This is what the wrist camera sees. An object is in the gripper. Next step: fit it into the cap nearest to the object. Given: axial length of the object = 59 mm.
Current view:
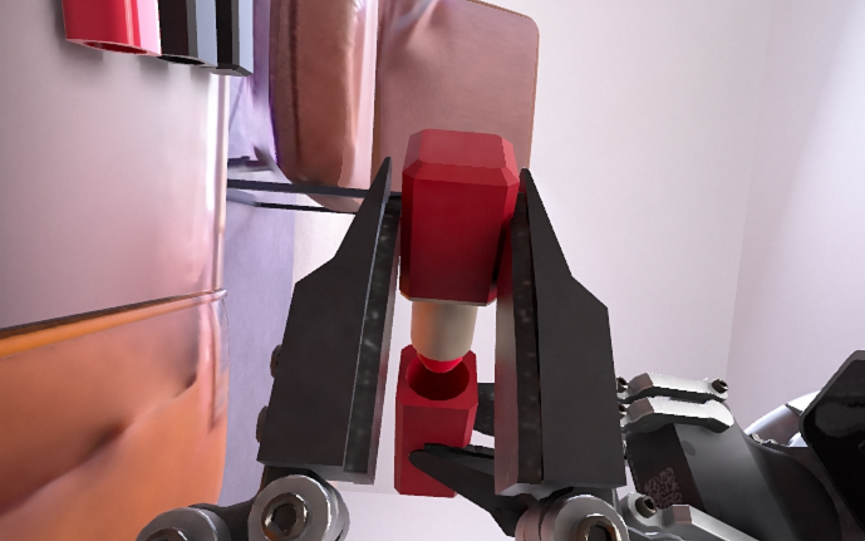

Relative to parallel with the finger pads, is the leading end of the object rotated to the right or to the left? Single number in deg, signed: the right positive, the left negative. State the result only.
0

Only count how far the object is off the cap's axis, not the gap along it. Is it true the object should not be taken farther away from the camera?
Yes

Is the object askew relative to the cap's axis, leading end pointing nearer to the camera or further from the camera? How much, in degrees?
Nearer, 1 deg

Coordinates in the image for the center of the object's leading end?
(438, 363)

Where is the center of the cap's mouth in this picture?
(437, 374)

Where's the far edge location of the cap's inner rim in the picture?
(440, 351)

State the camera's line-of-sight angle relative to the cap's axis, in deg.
40 deg

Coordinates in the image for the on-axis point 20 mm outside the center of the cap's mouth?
(443, 319)

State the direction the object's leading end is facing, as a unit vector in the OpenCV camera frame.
[-0.07, 0.77, 0.63]

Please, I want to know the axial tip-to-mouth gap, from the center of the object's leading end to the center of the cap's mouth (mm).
2.4 mm

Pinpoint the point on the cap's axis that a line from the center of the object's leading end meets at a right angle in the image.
(438, 368)

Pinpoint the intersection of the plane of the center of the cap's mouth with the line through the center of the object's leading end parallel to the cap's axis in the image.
(438, 369)

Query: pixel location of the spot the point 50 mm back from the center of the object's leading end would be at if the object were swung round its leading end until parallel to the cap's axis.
(456, 193)

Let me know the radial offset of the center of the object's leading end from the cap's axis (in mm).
1.9 mm

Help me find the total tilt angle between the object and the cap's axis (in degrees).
1 deg
